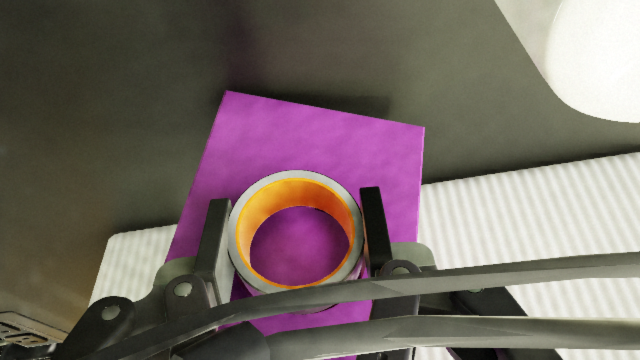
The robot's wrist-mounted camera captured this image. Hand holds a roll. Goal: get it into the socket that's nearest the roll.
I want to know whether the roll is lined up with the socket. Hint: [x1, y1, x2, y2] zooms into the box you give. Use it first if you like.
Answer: [180, 120, 420, 360]
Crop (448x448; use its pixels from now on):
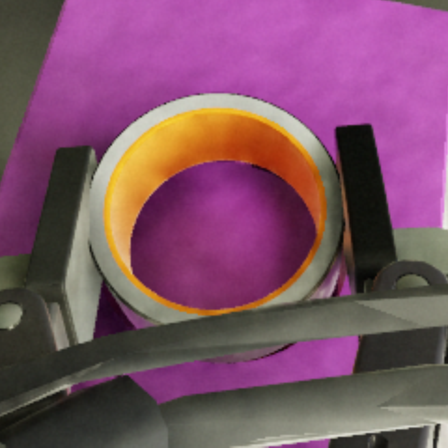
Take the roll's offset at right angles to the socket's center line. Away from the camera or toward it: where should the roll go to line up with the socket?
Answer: Away from it
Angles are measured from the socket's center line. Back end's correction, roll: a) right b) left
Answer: a
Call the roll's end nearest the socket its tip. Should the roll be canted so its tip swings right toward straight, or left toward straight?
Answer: Left
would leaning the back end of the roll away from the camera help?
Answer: yes
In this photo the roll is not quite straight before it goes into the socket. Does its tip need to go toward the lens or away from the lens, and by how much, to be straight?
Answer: Toward the lens, 7°
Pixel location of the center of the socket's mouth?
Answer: (222, 239)
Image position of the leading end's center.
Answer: (224, 246)
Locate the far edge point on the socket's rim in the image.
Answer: (237, 130)
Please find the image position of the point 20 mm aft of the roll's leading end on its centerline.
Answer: (220, 212)
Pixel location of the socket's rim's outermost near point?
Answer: (204, 364)
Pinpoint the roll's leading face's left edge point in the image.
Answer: (108, 233)
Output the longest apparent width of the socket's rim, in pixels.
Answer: 257 px
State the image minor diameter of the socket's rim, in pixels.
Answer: 230 px
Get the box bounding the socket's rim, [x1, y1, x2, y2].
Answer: [92, 131, 349, 362]
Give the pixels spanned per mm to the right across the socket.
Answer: 4.9
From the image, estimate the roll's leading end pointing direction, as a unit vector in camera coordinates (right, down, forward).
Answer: [0.00, 0.44, 0.90]
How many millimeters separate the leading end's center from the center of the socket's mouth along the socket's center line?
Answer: 3.4 mm
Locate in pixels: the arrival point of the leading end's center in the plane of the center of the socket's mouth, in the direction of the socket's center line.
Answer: (223, 253)
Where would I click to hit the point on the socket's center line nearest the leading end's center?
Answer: (223, 232)
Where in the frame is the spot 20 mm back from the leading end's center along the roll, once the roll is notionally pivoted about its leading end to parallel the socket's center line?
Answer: (230, 201)
